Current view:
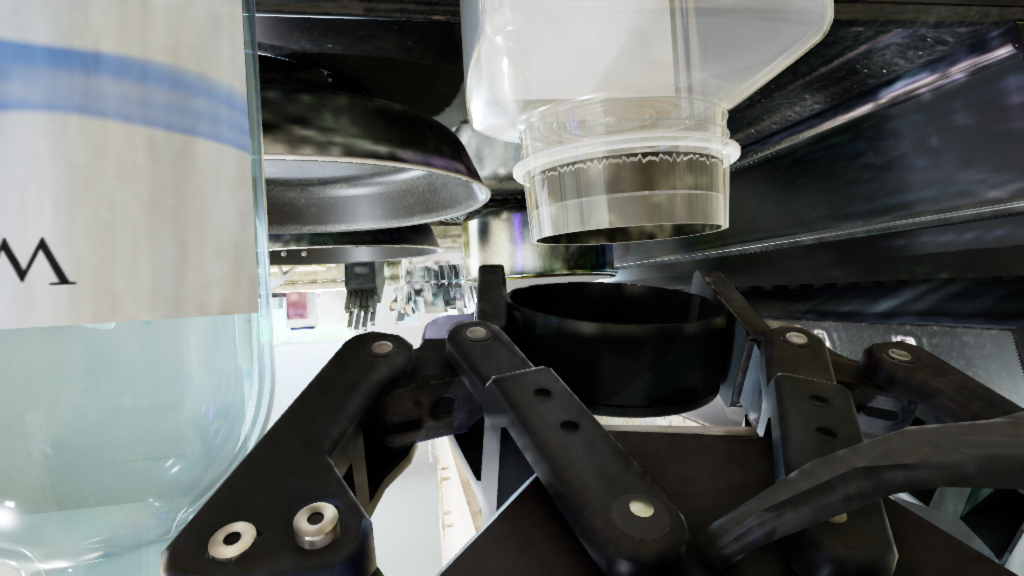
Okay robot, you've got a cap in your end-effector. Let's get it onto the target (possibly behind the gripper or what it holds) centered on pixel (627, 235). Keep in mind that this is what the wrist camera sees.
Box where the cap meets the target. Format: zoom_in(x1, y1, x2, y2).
zoom_in(400, 40, 860, 500)
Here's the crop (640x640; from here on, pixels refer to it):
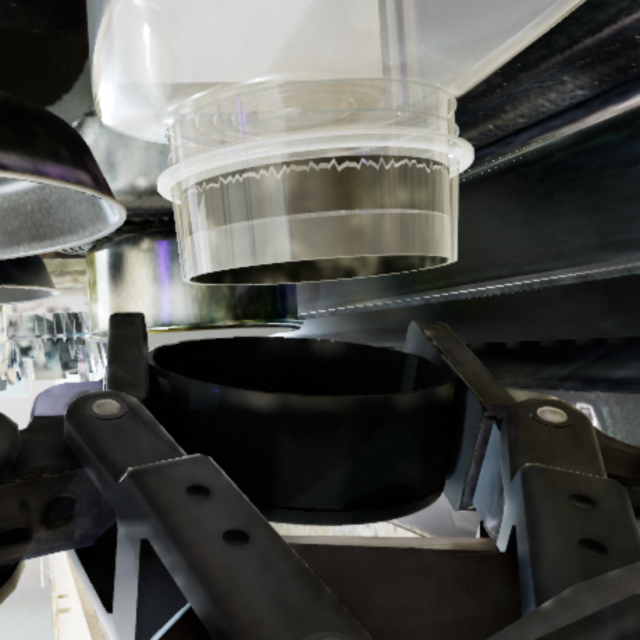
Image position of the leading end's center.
(294,361)
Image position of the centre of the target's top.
(315,271)
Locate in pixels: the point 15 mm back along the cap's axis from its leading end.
(289,441)
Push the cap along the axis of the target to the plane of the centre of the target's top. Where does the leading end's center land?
(289,272)
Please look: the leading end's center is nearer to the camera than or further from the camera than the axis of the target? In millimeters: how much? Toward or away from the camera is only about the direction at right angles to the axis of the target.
Hard to tell from this view: somewhere between 9.0 mm nearer and 4.0 mm further. A closer look or another angle would help.
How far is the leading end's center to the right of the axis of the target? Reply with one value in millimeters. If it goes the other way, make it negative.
-4.7
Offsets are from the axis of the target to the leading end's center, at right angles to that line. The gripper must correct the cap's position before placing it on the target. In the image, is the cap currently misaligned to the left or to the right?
To the left
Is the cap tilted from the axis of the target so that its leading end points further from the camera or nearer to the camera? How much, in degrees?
9.7 degrees nearer
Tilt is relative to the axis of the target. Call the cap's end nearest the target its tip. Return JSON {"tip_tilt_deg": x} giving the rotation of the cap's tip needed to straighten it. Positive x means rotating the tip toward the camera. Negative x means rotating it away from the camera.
{"tip_tilt_deg": -9.7}
